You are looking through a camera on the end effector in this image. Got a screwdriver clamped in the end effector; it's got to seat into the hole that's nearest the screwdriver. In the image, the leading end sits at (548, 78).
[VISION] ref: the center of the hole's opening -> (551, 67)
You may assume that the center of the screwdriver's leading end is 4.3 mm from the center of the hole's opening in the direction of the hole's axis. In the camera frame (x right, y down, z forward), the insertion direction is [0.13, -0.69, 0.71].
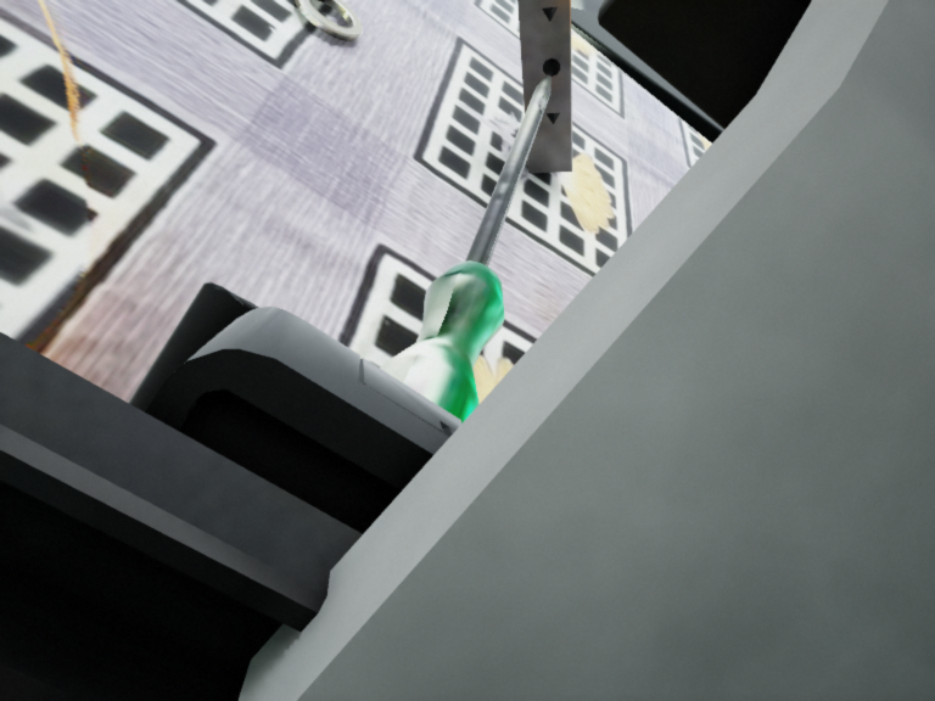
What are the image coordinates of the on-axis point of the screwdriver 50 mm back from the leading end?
(526, 127)
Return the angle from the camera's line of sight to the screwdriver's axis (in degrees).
21 deg
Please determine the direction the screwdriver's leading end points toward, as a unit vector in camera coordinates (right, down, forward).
[0.24, -0.65, 0.72]
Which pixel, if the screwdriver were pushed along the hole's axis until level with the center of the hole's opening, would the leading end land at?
(548, 74)
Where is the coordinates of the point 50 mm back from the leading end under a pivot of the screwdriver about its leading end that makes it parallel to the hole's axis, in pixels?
(542, 132)
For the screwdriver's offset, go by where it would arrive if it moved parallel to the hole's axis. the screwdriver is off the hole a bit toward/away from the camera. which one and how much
away, 2.7 mm
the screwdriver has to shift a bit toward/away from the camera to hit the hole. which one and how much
toward, 2.7 mm
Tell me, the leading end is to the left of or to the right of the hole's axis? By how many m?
left, 0.0010 m
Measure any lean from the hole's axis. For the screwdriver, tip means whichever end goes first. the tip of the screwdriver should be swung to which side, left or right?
left
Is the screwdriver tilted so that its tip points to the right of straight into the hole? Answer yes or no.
yes
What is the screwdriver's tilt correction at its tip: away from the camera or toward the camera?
The tip needs 2° toward the camera.
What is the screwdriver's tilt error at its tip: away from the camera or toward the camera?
The tip is off by 2° away from the camera.
